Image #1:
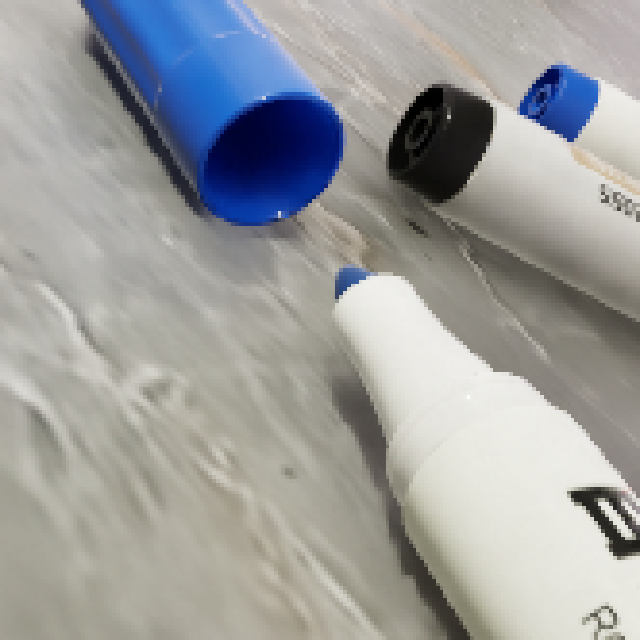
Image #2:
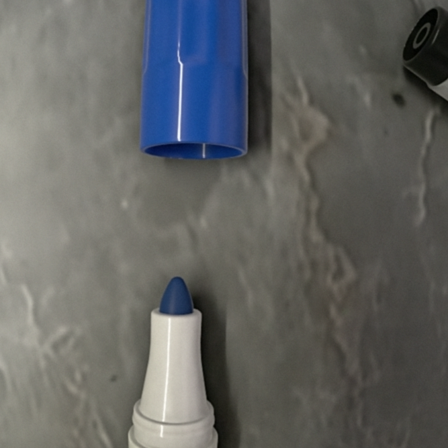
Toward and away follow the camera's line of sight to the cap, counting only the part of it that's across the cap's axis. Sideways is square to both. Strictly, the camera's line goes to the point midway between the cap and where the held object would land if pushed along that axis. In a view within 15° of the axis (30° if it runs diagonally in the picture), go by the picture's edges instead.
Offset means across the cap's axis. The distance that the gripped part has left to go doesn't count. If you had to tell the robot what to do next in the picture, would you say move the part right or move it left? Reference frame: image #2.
I'd say move it right.
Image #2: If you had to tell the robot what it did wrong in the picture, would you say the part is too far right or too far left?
I'd say it's too far left.
